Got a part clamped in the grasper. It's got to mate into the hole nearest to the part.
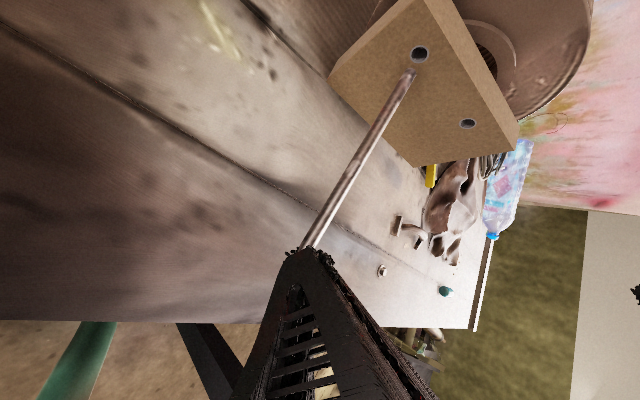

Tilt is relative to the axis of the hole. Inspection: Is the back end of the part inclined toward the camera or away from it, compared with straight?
The back end is inclined 3° away from the camera.
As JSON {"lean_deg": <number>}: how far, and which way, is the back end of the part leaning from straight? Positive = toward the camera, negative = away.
{"lean_deg": -3}
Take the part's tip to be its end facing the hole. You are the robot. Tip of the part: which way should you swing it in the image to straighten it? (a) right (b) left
b
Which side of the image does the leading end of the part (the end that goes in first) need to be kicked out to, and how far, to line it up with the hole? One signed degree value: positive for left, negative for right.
7°
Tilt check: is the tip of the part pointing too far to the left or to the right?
right
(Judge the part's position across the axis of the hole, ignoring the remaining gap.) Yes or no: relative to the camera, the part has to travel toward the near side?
Yes
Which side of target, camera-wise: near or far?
Far.
